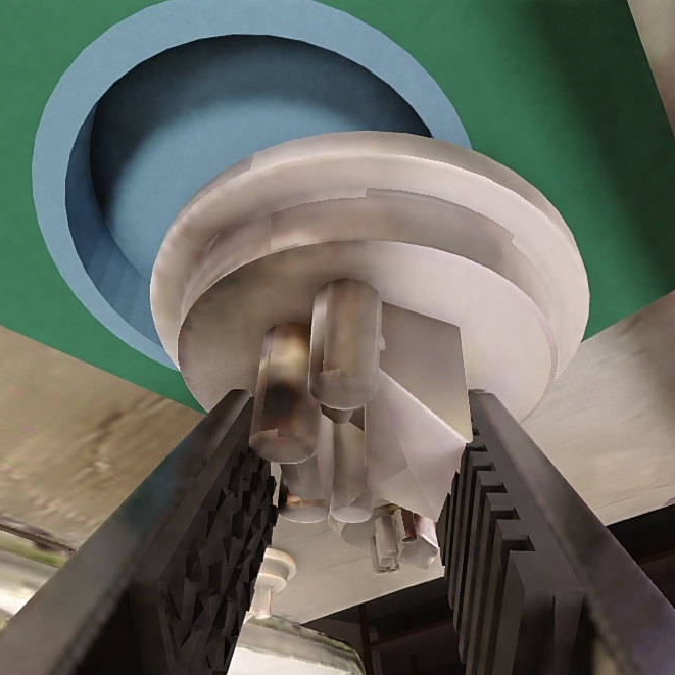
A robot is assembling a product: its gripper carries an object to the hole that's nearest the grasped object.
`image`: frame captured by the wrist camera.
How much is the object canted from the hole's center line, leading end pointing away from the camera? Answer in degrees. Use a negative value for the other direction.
-5.0
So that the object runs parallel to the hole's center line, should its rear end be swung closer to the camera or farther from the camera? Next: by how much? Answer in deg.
closer, 5.0 degrees
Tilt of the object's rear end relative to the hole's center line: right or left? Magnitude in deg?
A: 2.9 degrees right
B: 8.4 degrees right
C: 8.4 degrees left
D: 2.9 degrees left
C
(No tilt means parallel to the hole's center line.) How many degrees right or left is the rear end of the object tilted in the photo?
8.4° left.
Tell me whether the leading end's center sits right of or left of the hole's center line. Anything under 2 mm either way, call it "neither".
right
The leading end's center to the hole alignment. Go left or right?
left
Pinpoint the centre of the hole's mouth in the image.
[274, 256]
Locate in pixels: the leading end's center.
[366, 330]
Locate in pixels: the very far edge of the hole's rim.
[293, 377]
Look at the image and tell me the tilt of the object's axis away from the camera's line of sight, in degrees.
48.5 degrees
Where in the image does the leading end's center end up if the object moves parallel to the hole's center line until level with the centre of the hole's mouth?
[352, 249]
